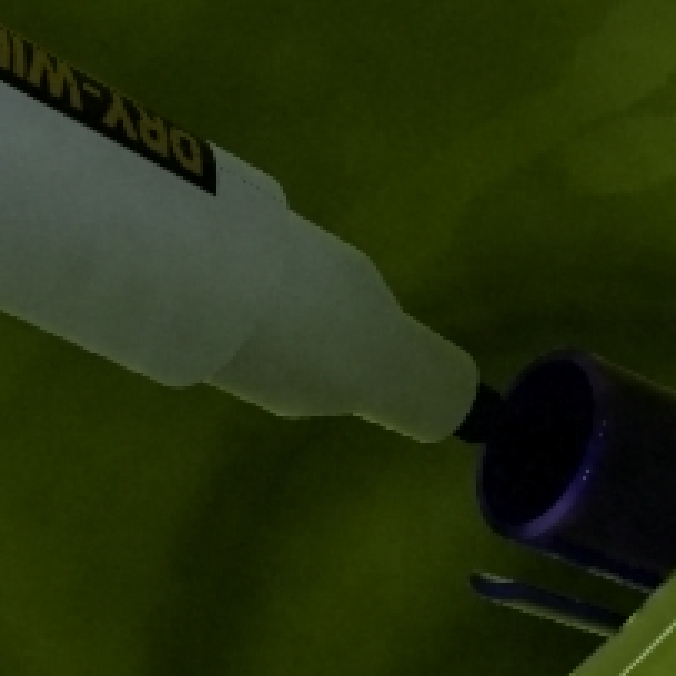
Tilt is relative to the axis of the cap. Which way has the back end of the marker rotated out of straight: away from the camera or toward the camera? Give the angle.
Toward the camera, 8°

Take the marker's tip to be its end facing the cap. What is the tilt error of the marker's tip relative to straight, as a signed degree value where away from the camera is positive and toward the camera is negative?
+8°

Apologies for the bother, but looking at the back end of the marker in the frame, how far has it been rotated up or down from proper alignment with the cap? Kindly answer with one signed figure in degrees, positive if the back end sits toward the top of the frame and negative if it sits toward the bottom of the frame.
+3°

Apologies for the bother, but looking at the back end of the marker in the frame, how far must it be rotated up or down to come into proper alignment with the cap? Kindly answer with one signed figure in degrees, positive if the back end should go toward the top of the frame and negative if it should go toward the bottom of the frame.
-3°

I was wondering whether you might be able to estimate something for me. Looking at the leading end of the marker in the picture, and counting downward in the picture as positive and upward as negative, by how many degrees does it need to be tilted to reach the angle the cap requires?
-3°
